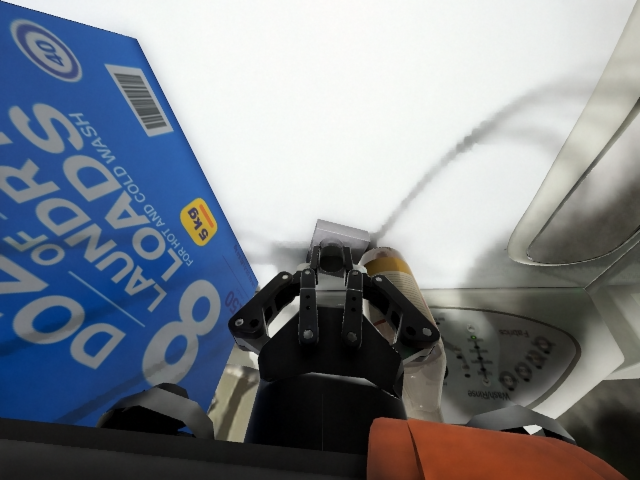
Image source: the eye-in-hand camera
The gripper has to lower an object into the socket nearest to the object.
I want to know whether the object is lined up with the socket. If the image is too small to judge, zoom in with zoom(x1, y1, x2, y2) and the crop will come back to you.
zoom(270, 200, 370, 300)
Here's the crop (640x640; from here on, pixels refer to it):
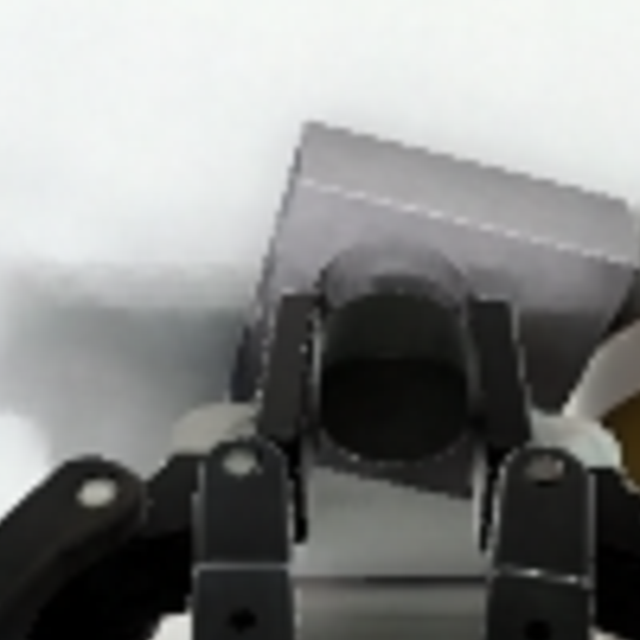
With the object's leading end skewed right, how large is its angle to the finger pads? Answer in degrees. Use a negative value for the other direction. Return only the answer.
-0.2
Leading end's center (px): [393, 351]
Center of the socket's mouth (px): [392, 302]
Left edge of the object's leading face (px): [311, 349]
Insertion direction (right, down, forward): [0.06, -0.61, 0.79]
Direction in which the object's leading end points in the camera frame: [0.06, -0.64, 0.77]
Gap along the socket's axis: 16 mm
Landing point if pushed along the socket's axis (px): [394, 293]
